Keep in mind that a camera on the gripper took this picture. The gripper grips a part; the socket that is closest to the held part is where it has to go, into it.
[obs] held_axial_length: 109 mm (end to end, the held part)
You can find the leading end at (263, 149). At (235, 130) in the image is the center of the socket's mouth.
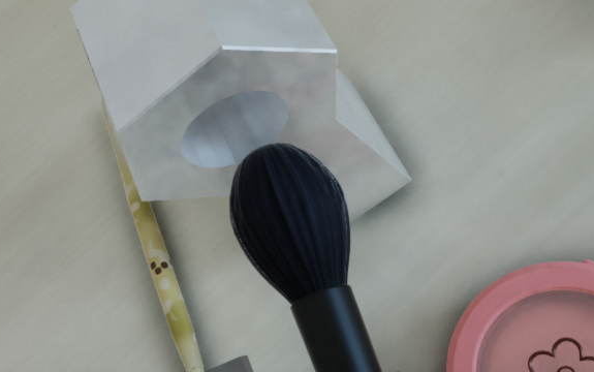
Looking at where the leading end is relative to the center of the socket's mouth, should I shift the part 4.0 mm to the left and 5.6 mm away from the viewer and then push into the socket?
Not yet. That move goes the wrong way. Tilt the part's tail end 5.3° to the right and 11.1° toward the viewer, pivoting on its leading end. Move the part 4.0 mm to the left and 5.6 mm toward the viewer. Then guide it straight in.

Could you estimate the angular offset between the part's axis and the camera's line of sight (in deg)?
69.4

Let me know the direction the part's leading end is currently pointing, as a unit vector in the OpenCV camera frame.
[-0.31, -0.86, 0.40]

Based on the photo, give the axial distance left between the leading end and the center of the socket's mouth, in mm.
4.8

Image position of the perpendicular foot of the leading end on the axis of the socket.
(243, 145)

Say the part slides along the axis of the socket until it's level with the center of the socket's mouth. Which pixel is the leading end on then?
(256, 134)

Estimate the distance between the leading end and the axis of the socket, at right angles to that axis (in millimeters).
6.9
